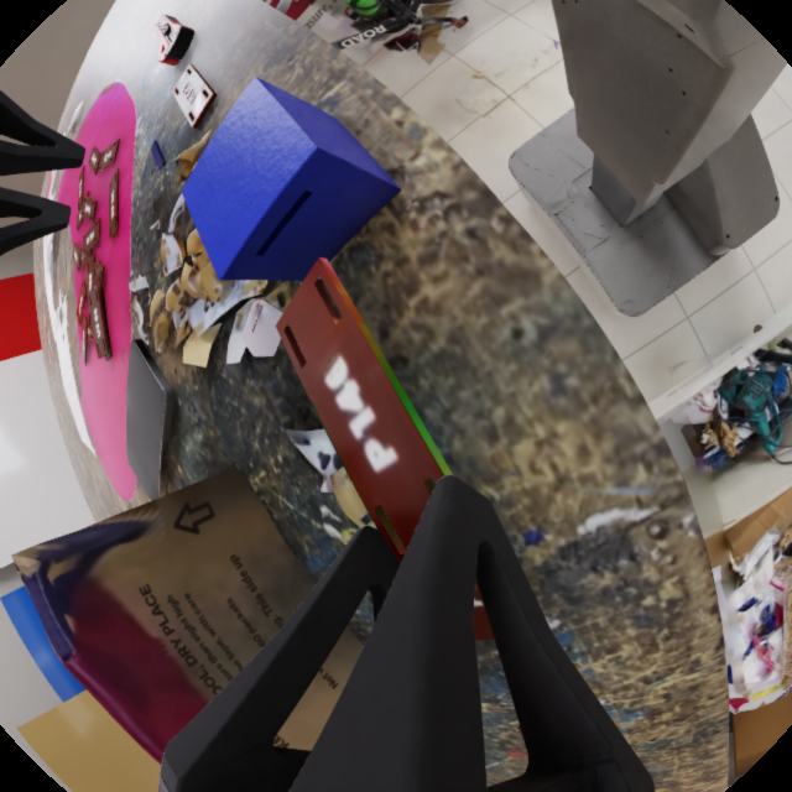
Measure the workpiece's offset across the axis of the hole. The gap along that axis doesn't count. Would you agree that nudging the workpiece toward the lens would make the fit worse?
Yes
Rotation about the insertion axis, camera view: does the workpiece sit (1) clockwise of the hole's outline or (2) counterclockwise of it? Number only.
2
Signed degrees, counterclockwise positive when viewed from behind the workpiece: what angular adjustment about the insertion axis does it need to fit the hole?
-7
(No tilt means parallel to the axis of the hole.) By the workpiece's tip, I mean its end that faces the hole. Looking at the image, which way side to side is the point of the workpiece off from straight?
Right
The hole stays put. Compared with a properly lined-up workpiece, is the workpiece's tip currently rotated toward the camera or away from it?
The tip is rotated 9° away from the camera.
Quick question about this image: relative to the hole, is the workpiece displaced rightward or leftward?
It's displaced leftward.
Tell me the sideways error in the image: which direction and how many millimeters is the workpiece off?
Left, 6.4 mm
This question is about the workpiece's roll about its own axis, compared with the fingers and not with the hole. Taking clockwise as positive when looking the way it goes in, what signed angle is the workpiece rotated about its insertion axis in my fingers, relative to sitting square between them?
-7°
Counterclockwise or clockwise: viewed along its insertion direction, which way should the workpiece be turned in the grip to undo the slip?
It should be turned clockwise in the grip.
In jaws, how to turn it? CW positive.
+7°
